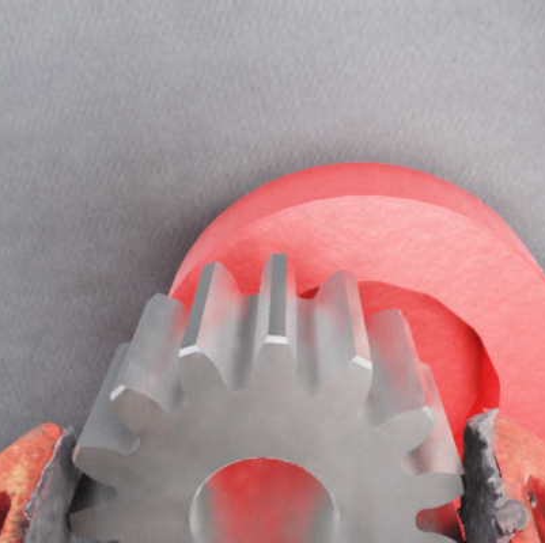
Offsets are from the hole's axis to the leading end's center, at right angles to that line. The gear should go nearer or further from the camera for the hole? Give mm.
Further, 16 mm.
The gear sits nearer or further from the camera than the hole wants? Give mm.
Nearer, 16 mm.
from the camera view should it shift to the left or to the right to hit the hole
to the right
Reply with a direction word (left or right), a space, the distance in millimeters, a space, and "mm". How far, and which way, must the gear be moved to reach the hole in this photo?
right 13 mm
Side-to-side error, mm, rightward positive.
-13 mm
